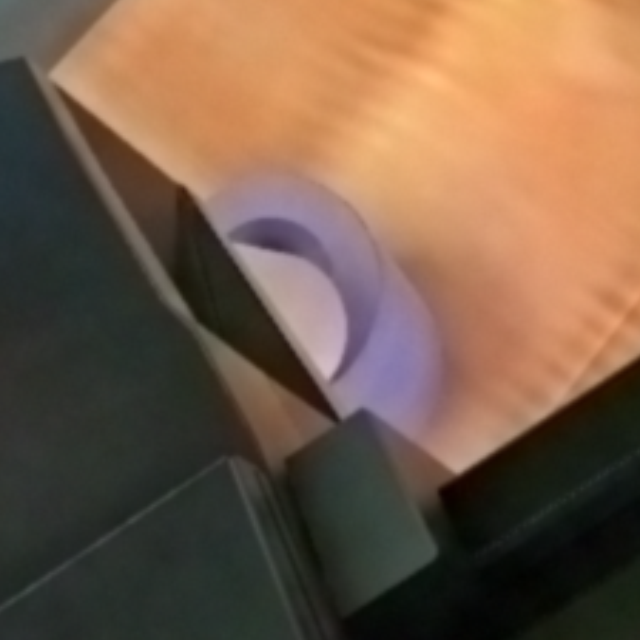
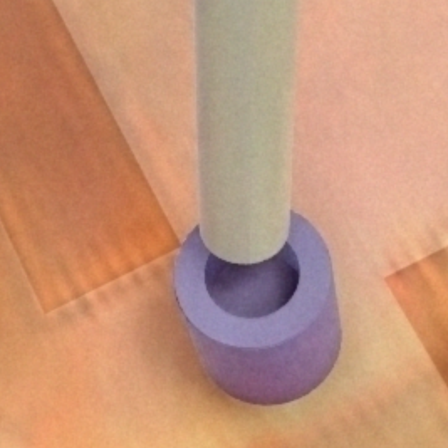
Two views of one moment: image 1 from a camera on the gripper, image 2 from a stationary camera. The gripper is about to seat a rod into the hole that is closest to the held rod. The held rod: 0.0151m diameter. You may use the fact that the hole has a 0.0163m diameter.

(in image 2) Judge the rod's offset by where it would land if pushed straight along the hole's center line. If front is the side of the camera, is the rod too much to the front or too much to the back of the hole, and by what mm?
Too much to the back, 6.4 mm.
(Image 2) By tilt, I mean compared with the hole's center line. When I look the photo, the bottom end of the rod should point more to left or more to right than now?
right
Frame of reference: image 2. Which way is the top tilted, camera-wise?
Away from the camera.
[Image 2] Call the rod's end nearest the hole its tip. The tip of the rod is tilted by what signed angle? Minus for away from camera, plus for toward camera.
+11°
